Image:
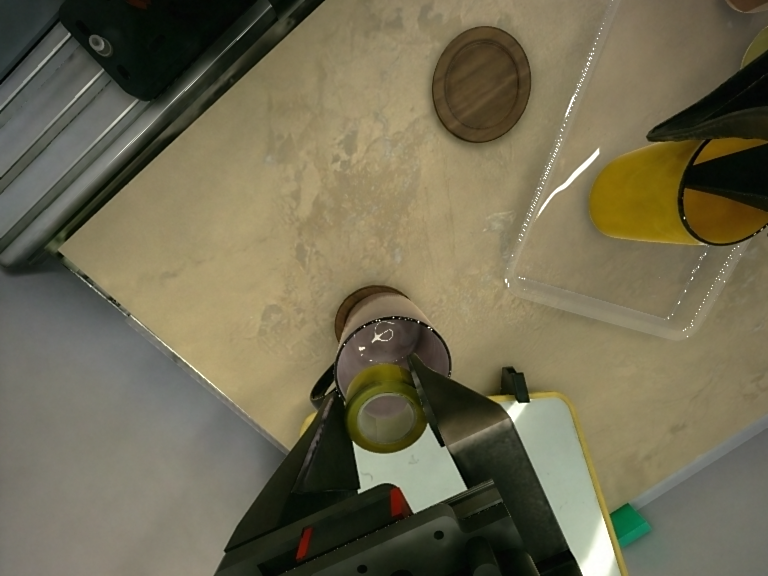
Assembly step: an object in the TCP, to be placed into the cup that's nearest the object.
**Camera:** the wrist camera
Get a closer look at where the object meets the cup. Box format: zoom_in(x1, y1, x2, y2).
zoom_in(220, 250, 490, 520)
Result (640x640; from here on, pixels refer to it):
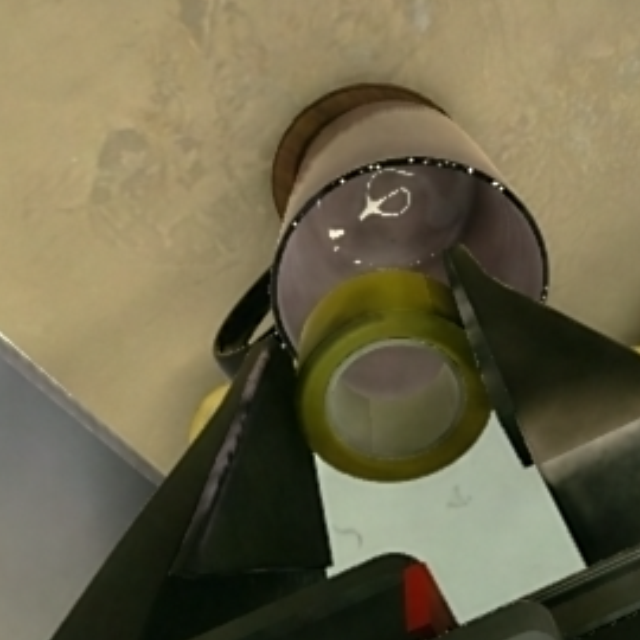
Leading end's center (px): (390, 351)
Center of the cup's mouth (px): (411, 288)
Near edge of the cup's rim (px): (392, 165)
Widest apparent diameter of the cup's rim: 264 px
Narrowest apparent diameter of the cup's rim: 232 px
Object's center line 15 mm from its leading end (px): (394, 392)
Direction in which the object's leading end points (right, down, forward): [-0.07, -0.24, 0.97]
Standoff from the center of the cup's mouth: 37.5 mm
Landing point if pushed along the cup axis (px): (380, 275)
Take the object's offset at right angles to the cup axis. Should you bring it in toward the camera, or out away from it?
Out away from it
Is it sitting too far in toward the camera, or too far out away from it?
Too far in toward the camera
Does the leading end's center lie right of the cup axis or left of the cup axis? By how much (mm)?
Left, 9.2 mm
